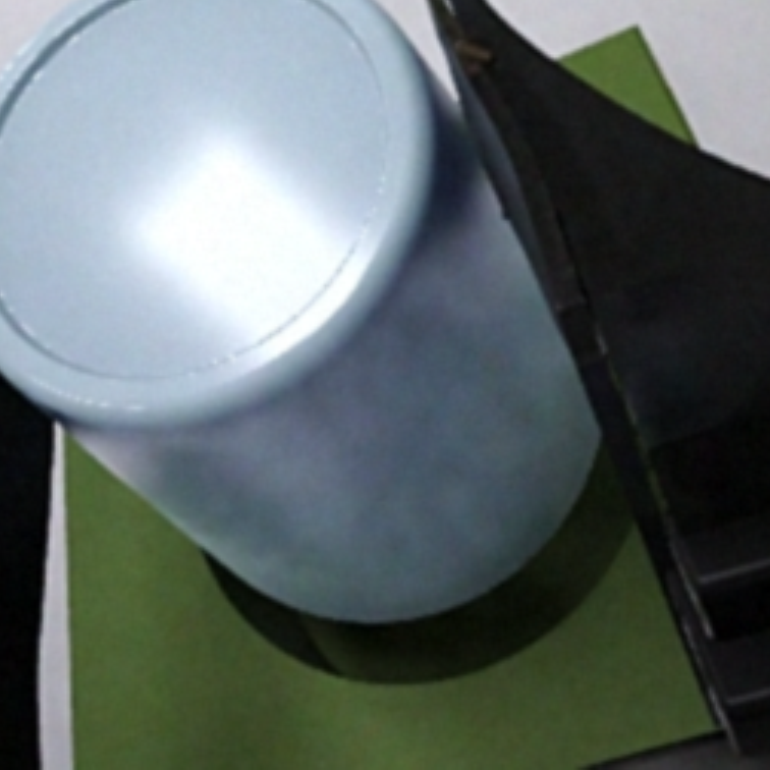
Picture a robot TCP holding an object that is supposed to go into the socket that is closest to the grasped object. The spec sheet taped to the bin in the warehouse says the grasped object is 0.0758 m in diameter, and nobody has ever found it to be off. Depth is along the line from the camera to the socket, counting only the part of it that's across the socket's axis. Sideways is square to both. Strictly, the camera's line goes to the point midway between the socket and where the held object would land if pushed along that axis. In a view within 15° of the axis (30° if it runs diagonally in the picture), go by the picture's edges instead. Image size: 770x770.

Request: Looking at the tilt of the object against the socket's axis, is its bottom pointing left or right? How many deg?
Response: 0 degrees

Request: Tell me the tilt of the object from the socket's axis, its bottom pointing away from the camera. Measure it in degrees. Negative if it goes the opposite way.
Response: 11

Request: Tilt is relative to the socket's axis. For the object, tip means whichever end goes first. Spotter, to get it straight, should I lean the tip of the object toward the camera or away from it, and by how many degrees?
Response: Toward the camera, 11°

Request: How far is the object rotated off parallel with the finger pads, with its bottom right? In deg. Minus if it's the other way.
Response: -1

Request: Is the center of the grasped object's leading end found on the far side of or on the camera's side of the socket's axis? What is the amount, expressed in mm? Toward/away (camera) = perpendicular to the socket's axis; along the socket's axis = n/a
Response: 5.7 mm to the far side

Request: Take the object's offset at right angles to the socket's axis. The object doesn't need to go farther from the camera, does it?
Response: No, it doesn't.
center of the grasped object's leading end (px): (368,373)
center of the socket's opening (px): (400,417)
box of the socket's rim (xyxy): [187, 204, 654, 684]
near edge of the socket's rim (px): (580,605)
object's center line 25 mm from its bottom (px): (323,325)
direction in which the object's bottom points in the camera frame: [0.34, 0.43, 0.84]
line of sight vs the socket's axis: 30 degrees
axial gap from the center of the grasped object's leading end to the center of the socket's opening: 7.3 mm
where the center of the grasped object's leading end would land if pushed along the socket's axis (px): (384,390)
